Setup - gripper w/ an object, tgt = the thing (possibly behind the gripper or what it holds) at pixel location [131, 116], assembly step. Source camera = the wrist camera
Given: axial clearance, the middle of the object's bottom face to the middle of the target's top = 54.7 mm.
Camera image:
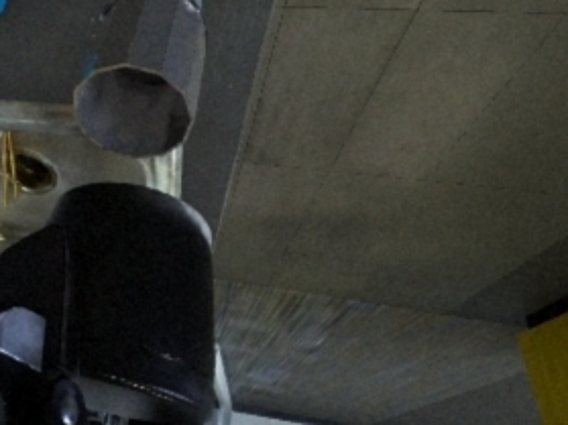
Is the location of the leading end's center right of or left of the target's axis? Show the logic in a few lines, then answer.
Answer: Leading end at [129, 228], target at [131, 116]
Gap along the axis ≈ 54.7 mm
Pushed straight on, it lands at [156, 109]
Its miss has a component of 22.5 px right
Scale that way ≈ 2.56 px/mm
Offset = 22.5 / 2.56 = 8.8 mm
Final answer: right
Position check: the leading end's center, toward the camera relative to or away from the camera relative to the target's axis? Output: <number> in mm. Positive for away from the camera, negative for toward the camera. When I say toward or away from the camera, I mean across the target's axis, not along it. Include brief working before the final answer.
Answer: Leading end at [129, 228], target at [131, 116]
Gap along the axis ≈ 54.7 mm
Pushed straight on, it lands at [156, 109]
Its miss has a component of 12.6 px toward the camera
Scale that way ≈ 1.92 px/mm
Offset = 12.6 / 1.92 = 6.6 mm
Final answer: -6.6
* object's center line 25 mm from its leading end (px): [113, 301]
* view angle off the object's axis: 60°
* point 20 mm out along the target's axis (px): [121, 154]
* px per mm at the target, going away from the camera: 1.9
